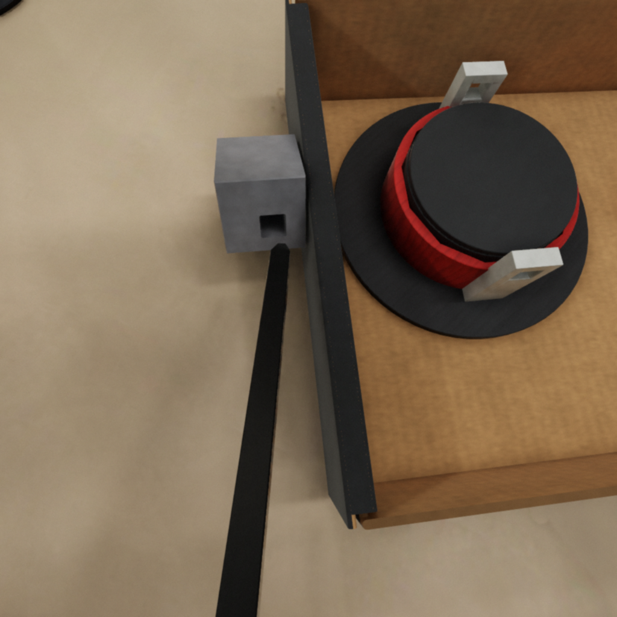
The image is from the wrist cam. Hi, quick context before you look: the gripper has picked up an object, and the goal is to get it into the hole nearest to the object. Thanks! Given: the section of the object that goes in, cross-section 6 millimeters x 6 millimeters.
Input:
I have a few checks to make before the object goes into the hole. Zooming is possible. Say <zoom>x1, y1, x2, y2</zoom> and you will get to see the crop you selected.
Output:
<zoom>200, 170, 340, 310</zoom>
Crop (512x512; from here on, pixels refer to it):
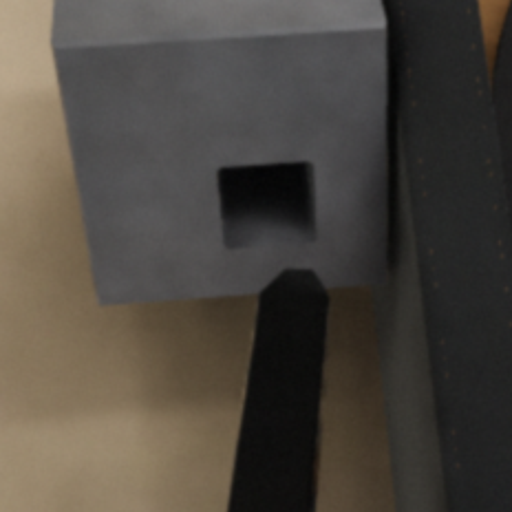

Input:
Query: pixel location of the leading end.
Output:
(299,281)

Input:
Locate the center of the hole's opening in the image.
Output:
(268,206)

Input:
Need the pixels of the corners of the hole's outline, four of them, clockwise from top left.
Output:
(216,167), (313,161), (317,242), (224,249)

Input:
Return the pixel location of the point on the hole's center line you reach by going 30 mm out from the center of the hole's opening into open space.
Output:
(292,407)

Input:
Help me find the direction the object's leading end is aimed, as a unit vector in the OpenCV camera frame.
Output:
[0.02, -0.68, 0.73]

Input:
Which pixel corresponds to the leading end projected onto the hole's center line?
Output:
(279,300)

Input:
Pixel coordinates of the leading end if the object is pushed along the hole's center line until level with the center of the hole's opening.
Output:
(285,187)

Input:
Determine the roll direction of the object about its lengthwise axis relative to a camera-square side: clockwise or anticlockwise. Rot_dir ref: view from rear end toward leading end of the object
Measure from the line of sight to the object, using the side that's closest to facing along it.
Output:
anticlockwise

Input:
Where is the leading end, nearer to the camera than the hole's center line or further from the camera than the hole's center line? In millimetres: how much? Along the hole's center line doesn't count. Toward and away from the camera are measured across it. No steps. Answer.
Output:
2 mm nearer

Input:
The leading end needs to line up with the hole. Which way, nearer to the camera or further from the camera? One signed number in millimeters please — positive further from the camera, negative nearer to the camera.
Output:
2

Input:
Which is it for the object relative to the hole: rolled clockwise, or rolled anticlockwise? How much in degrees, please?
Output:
2° clockwise

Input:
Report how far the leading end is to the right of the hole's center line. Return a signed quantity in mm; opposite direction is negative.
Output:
2

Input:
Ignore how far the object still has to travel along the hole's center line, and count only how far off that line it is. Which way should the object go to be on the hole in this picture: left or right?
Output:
left

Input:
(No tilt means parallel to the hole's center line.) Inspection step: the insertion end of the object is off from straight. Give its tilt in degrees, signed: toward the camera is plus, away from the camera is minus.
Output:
-2°

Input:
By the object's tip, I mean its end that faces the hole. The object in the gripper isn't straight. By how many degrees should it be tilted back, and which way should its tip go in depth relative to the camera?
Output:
2°, tip toward the camera

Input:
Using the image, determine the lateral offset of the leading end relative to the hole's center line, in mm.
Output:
3
